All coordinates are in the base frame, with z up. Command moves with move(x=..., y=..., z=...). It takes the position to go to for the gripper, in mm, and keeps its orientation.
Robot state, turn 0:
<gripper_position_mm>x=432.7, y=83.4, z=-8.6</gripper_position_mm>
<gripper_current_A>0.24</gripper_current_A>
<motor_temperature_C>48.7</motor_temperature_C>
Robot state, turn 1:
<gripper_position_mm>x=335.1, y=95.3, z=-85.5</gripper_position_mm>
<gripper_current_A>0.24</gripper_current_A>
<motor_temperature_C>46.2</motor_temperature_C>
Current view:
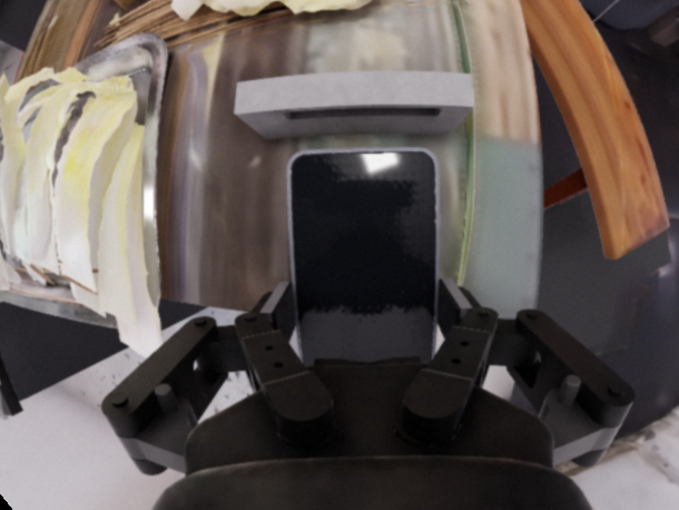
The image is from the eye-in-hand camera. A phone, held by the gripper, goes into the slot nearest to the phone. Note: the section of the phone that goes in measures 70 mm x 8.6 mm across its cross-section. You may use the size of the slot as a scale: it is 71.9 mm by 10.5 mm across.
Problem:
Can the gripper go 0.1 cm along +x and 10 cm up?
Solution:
move(x=336.1, y=95.3, z=14.5)

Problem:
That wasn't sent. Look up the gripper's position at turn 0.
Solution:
x=432.7, y=83.4, z=-8.6

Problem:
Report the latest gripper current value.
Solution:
0.24 A
